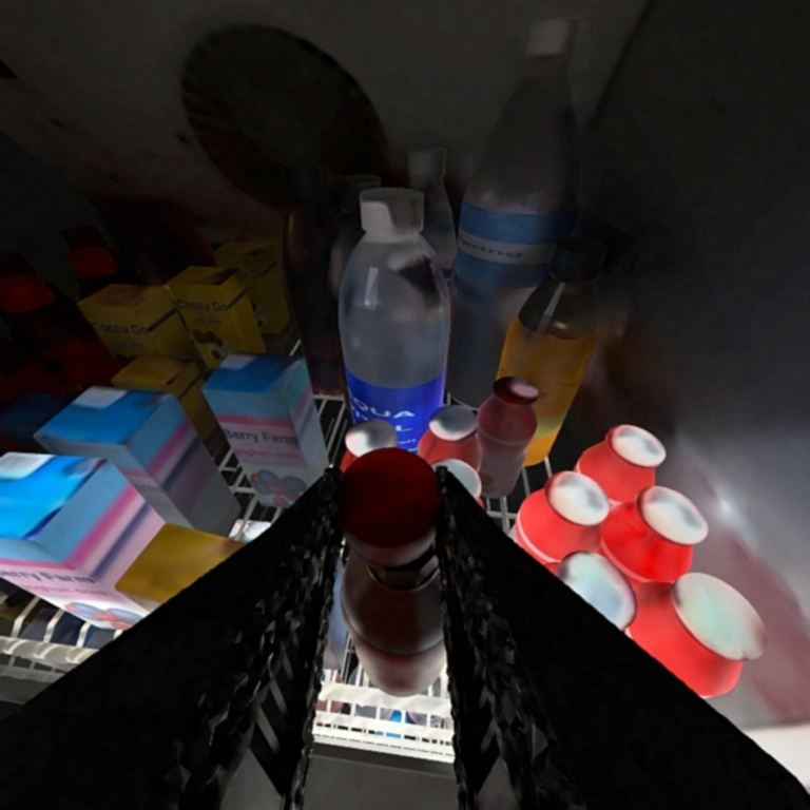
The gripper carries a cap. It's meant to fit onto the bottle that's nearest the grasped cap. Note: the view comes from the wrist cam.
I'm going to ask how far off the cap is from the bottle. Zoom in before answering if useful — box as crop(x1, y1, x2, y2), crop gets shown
crop(320, 420, 490, 590)
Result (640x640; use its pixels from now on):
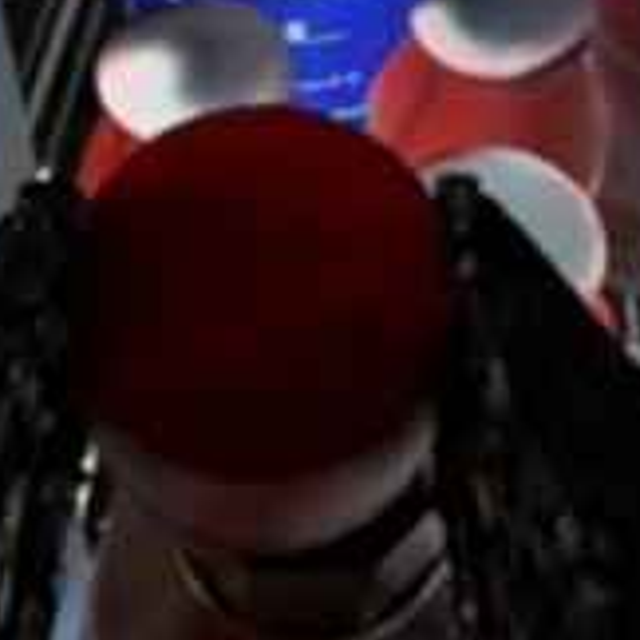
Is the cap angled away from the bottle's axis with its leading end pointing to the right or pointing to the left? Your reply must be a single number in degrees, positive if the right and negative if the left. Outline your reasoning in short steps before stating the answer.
Leading end at [263, 349]
10 mm back along its center line: [262, 303]
If it were straight, that would be at [260, 281]
The difference has a component of 1.1 px to the right
At about 13.06 px/mm, that's 1.1 / 13.06 = 0.1 mm
Its rear end leans asin(0.1 / 10) = 1° that way, so its leading end points to the left
Answer: -1
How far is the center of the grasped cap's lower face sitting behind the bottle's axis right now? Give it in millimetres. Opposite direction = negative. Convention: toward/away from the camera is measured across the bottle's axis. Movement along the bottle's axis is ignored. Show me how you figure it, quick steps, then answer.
Leading end at [263, 349], bottle at [311, 428]
Gap along the axis ≈ 8.2 mm
Pushed straight on, it lands at [266, 398]
Its miss has a component of 31.2 px away from the viewer
Scale that way ≈ 11.06 px/mm
Offset = 31.2 / 11.06 = 2.8 mm
Answer: 2.8
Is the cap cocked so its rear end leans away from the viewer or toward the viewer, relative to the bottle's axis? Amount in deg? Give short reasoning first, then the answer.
Leading end at [263, 349]
10 mm back along its center line: [262, 303]
If it were straight, that would be at [260, 281]
The difference has a component of 20.8 px toward the viewer
At about 11.48 px/mm, that's 20.8 / 11.48 = 1.8 mm
Its rear end leans asin(1.8 / 10) = 10° that way, so its leading end points away from the viewer
Answer: 10 degrees toward
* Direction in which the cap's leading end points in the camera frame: [-0.02, 0.60, 0.80]
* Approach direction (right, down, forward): [-0.01, 0.74, 0.68]
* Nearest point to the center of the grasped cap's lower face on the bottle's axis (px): [311, 379]
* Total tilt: 10 degrees
